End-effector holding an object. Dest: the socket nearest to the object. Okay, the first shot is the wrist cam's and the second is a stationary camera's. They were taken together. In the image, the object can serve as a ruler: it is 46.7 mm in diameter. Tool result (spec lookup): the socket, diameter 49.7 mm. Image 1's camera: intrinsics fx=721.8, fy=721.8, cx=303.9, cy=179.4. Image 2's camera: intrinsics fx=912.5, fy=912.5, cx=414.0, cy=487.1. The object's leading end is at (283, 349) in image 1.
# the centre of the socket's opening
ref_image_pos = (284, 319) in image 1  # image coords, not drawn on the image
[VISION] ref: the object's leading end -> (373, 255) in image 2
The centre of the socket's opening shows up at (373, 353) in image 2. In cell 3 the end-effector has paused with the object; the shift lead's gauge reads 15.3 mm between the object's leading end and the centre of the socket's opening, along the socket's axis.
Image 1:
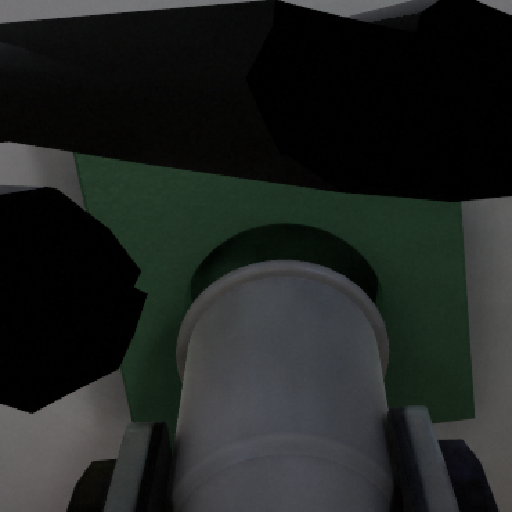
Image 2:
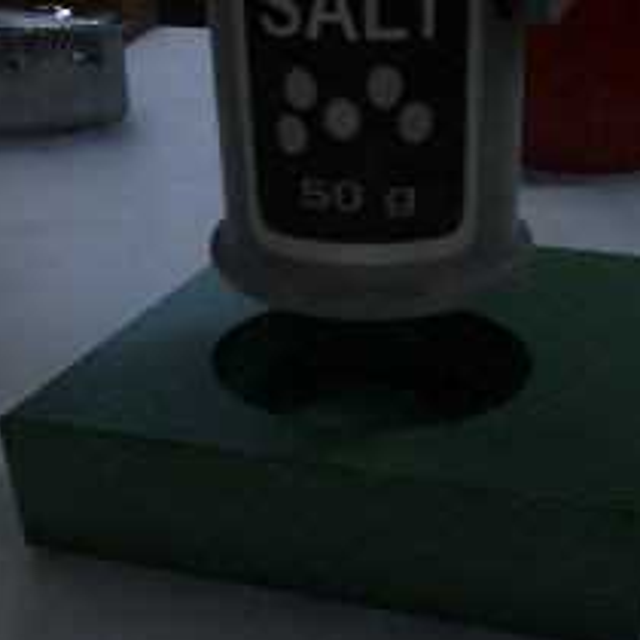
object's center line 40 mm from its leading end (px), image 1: (284, 484)
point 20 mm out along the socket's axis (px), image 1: (285, 362)
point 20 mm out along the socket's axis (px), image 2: (374, 224)
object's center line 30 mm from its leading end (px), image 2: (368, 31)
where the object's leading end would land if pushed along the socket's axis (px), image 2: (372, 351)
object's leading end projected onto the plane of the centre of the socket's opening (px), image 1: (282, 317)

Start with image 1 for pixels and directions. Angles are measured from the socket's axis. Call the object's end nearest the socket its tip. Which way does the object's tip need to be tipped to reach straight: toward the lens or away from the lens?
Away from the lens, by 4.8°.

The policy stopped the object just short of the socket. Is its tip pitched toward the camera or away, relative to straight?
Its tip is pitched toward the camera.

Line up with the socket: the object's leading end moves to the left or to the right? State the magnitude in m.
right, 0.0004 m
